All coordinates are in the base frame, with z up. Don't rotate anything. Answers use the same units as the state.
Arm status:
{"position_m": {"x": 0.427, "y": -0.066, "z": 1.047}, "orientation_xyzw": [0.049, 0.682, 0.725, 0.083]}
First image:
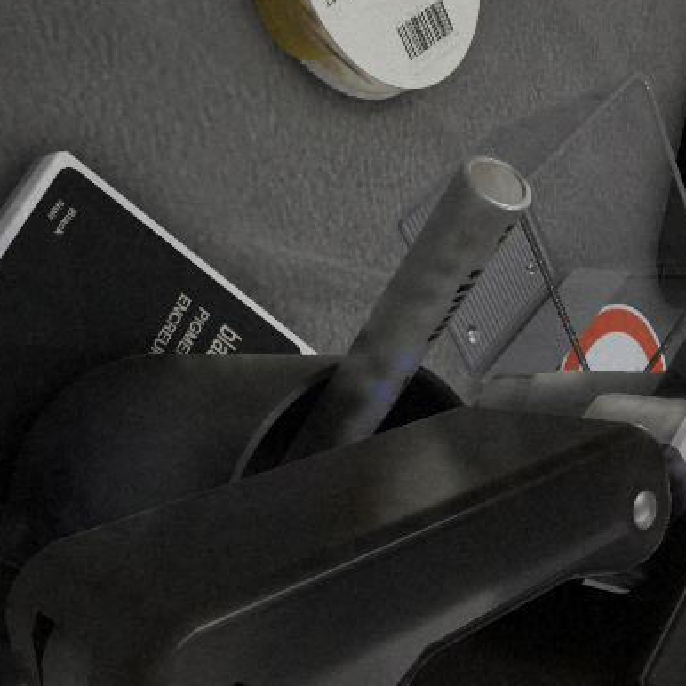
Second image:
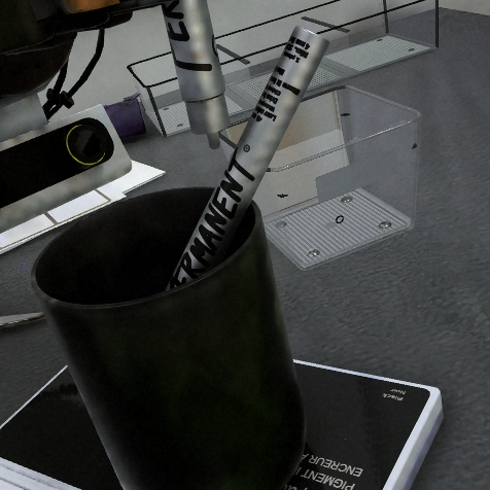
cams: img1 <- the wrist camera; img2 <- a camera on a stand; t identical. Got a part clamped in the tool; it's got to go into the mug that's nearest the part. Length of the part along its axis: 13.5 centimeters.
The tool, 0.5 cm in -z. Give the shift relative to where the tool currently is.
{"x": 0.000, "y": 0.000, "z": -0.005}
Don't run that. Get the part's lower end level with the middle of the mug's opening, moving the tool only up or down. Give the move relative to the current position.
{"x": 0.000, "y": 0.000, "z": -0.027}
